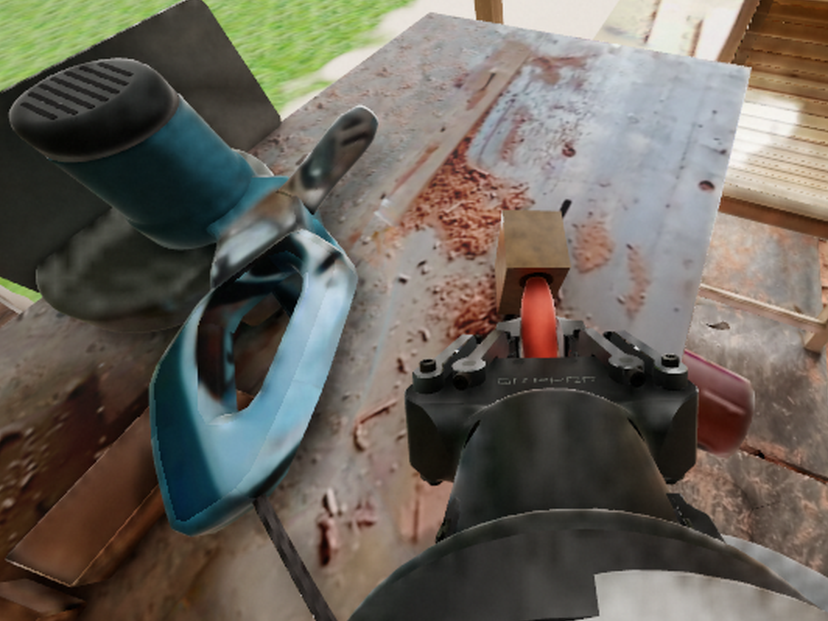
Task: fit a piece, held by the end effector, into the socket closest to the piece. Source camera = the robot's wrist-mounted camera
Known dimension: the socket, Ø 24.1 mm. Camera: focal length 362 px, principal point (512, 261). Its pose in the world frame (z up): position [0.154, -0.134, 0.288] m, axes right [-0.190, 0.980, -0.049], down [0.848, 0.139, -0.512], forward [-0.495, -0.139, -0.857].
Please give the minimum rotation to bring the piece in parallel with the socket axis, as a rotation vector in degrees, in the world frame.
[-1, 5, 4]
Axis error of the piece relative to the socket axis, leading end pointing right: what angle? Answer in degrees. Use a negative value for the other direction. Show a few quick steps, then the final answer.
Leading end at (536, 282)
30 mm back along its center line: (538, 322)
If it were straight, that would be at (541, 324)
The difference has a component of 2.7 px left
At about 1.59 px/mm, that's 2.7 / 1.59 = 1.7 mm
Its back end leans asin(1.7 / 30) = 3° that way, so its leading end points right
Answer: 3
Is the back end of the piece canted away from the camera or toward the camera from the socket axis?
toward
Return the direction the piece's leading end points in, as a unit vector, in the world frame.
[-0.98, -0.20, -0.09]
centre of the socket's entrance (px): (536, 281)
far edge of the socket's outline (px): (536, 289)
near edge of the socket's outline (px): (534, 272)
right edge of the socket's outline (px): (554, 279)
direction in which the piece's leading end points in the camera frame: [-0.01, -0.81, 0.58]
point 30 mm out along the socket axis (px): (540, 322)
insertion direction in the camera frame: [-0.07, -0.85, 0.51]
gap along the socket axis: 1.2 mm
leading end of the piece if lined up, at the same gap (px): (536, 282)
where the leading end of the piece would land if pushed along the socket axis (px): (536, 280)
